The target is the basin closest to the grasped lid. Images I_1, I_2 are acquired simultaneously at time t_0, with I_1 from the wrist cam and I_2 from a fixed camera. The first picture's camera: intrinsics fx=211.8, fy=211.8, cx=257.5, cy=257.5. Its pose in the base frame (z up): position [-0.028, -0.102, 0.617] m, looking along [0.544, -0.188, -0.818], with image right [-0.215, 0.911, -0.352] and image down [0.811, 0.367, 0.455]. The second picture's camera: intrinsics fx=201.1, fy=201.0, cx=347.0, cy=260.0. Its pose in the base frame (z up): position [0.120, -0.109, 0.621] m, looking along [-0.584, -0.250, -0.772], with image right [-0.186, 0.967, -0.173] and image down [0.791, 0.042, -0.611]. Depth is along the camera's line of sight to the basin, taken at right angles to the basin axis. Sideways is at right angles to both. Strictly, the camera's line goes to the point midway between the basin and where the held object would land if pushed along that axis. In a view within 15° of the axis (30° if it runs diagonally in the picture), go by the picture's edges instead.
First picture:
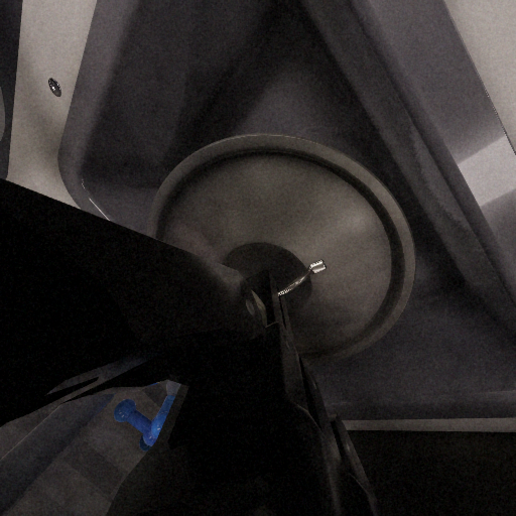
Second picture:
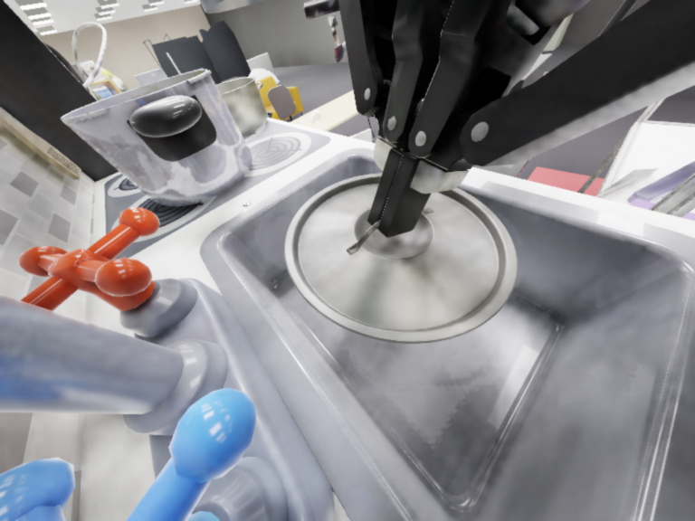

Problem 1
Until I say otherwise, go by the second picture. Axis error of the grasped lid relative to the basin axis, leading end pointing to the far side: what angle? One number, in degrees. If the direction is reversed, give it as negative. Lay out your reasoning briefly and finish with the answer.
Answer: Leading end at (391, 240)
10 mm back along its center line: (393, 227)
If it were straight, that would be at (391, 227)
The difference has a component of 0.0 px to the near side
At about 1.24 px/mm, that's 0.0 / 1.24 = 0.0 mm
Its tail end leans asin(0.0 / 10) = 0° that way
Final answer: 0
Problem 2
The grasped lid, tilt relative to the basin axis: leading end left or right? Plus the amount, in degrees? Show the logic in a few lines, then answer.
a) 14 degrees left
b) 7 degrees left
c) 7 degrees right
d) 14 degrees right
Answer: Leading end at (391, 240)
10 mm back along its center line: (393, 227)
If it were straight, that would be at (391, 227)
The difference has a component of 2.2 px right
At about 1.84 px/mm, that's 2.2 / 1.84 = 1.2 mm
Its tail end leans asin(1.2 / 10) = 7° that way, so its leading end points left
Final answer: b
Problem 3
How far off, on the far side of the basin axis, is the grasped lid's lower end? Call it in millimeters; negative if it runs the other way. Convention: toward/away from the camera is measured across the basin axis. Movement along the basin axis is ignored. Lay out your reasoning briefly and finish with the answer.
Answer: The second picture: leading end at (391, 240), basin at (387, 247)
The first picture: leading end at (266, 273), basin at (266, 264)
Let g be the gap along the axis, d the offset away from the second picture's camera, and s the offset to the right in the second picture
s ≈ 2.3 mm
In the second picture it looks 4.1 mm out along the axis: 0.66 g + 0.75 d - 0.01 s = 4.1
In the first picture it looks 3.7 mm out along the axis: 0.58 g - 0.78 d - 0.25 s = 3.7
Solving: g = 6.8 mm, d = -0.5 mm
Final answer: -0.5
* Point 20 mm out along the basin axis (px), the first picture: (253, 286)
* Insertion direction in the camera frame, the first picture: [0.35, -0.46, 0.82]
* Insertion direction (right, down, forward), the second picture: [0.17, 0.61, 0.77]
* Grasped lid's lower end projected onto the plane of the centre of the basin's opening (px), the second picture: (391, 247)
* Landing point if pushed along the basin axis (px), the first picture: (270, 267)
